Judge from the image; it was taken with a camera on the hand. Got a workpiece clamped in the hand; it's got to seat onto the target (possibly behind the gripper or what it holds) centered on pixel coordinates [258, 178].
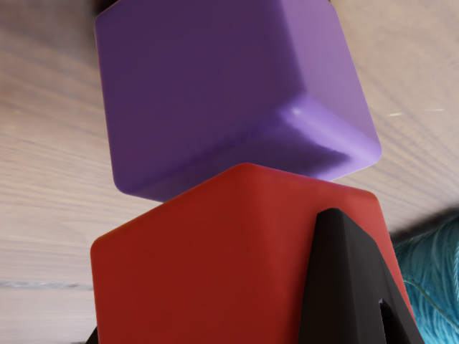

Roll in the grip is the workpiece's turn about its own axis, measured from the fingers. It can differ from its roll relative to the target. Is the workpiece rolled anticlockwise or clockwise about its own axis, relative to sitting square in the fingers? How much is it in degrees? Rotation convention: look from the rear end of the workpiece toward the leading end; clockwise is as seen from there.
anticlockwise, 7°
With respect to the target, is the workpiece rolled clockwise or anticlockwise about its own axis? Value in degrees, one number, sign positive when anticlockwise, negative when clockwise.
9
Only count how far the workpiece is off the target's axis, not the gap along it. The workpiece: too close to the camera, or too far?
Too close
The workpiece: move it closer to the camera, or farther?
Farther
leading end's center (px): [235, 212]
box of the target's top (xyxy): [112, 106, 386, 222]
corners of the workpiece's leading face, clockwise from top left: [85, 239], [242, 154], [377, 187], [230, 246]
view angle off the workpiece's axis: 74°
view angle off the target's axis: 70°
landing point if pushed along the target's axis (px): [228, 183]
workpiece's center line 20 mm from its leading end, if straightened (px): [257, 317]
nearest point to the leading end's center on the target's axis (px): [265, 207]
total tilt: 1°
